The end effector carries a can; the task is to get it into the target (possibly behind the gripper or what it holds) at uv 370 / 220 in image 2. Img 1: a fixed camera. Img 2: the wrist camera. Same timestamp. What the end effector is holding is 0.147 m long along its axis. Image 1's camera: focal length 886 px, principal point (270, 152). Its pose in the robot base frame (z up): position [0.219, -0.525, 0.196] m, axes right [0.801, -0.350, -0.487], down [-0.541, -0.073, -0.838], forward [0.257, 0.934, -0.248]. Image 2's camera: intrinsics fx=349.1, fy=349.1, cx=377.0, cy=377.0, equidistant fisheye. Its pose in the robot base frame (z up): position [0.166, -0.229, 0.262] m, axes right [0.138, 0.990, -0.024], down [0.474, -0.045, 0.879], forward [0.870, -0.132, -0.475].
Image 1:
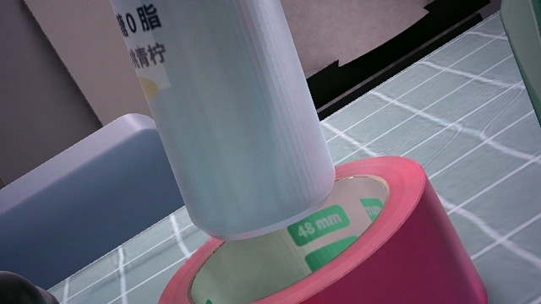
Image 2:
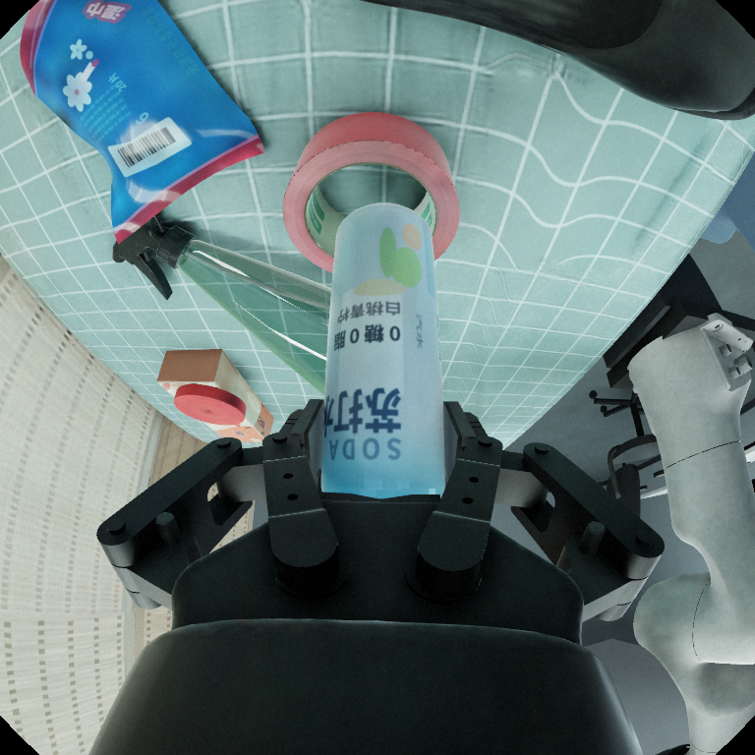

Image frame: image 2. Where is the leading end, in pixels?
(384, 228)
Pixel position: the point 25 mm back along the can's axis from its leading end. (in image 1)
(246, 145)
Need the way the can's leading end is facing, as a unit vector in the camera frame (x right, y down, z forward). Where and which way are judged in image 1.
[0.32, 0.93, 0.21]
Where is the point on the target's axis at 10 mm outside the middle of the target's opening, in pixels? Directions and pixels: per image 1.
(271, 213)
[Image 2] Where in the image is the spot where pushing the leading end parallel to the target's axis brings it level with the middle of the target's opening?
(384, 220)
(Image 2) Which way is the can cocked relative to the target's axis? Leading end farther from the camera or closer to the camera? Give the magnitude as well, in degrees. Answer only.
11° closer
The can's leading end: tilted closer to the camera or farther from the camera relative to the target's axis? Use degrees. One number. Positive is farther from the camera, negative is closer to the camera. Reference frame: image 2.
-11
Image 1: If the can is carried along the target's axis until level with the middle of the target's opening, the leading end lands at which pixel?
(280, 232)
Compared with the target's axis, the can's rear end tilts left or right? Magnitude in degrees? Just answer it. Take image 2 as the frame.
1° right
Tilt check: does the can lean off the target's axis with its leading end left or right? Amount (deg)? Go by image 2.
1° left
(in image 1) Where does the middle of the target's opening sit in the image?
(286, 238)
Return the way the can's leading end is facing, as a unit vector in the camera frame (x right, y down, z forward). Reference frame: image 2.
[0.01, -0.96, 0.29]
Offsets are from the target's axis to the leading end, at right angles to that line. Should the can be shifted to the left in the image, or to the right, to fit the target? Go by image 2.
It should be shifted to the left.
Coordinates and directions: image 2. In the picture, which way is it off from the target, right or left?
right
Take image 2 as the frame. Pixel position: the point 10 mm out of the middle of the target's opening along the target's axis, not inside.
(369, 231)
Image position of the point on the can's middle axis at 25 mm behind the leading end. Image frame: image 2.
(384, 264)
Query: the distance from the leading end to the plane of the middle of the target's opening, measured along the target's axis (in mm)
7.7
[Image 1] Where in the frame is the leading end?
(269, 214)
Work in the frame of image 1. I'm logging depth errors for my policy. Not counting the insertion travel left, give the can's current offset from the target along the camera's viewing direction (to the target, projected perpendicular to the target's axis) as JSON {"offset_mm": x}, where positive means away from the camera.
{"offset_mm": 7.7}
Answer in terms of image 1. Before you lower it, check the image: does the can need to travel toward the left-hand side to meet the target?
No
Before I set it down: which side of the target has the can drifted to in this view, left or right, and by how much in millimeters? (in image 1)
Left, 0.6 millimeters
